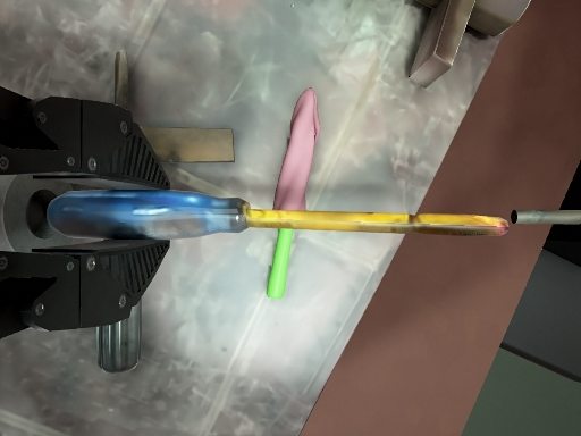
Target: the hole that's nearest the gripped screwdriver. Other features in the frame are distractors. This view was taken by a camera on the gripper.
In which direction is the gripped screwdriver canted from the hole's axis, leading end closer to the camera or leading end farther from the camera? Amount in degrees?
Closer, 2°
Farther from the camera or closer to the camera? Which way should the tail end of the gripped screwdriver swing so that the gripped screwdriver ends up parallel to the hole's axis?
Closer
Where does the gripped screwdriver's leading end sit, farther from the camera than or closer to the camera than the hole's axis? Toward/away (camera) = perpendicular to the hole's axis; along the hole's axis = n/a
Closer
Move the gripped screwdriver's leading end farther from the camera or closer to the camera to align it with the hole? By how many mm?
Farther, 4.3 mm
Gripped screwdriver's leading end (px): (54, 214)
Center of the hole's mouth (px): (45, 214)
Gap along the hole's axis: 8.8 mm
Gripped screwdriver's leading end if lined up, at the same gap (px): (61, 214)
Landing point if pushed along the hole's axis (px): (38, 213)
